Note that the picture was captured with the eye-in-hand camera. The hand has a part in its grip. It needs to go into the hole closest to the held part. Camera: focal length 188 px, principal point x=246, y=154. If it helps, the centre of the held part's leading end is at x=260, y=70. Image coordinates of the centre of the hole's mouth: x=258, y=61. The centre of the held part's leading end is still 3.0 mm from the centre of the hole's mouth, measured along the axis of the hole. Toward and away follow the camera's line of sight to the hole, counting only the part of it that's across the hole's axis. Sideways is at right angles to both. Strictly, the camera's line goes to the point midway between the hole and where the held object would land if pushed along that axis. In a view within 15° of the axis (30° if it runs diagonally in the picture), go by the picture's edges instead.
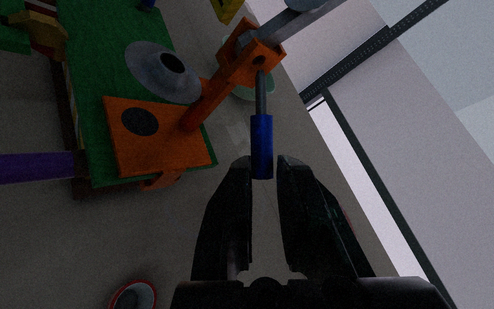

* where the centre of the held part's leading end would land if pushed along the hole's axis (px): x=258, y=66
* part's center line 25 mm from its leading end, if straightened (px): x=279, y=109
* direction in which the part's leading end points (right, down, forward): [-0.02, -1.00, -0.04]
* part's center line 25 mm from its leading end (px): x=261, y=117
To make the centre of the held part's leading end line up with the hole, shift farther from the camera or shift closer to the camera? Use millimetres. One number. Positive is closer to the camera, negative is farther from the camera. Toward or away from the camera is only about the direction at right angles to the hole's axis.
4
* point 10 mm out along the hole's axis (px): x=265, y=76
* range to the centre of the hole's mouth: 11.0 cm
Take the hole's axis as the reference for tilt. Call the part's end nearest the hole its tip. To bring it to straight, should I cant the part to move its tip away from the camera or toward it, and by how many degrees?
Tip away from the camera, 9.4°
